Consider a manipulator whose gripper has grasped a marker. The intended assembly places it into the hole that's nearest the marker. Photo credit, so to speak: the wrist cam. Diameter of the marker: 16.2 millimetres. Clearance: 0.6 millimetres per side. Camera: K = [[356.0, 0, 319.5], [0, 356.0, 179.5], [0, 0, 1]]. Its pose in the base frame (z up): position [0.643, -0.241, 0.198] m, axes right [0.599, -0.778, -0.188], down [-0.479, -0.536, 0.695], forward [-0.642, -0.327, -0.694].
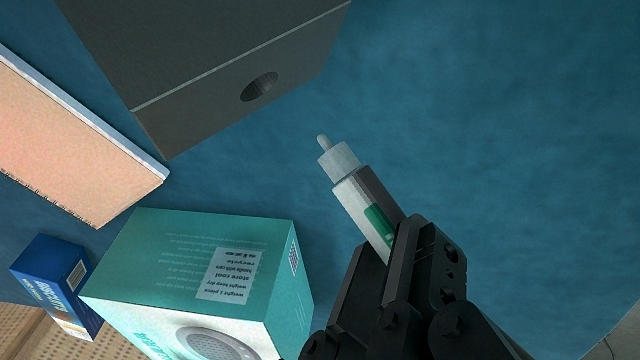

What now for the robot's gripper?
Shift the marker 7.6 mm left and 2.3 mm to the far side. Then push it straight in.

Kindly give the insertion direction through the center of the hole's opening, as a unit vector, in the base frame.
[0.00, 0.87, -0.50]

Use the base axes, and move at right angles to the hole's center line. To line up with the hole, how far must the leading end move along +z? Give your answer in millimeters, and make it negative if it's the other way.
+2.4

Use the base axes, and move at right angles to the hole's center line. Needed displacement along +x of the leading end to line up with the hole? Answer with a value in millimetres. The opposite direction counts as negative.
-7.4

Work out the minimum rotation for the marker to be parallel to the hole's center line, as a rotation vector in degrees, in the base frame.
[0, 0, -1]

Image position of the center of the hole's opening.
[259, 87]

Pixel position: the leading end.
[318, 134]

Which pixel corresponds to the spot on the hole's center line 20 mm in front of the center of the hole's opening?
[289, 129]

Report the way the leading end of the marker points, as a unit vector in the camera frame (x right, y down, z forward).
[-0.58, -0.81, 0.07]

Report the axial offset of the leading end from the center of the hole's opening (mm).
28.5

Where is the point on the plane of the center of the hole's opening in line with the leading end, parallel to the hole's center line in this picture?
[274, 73]

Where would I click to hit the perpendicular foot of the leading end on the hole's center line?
[302, 147]
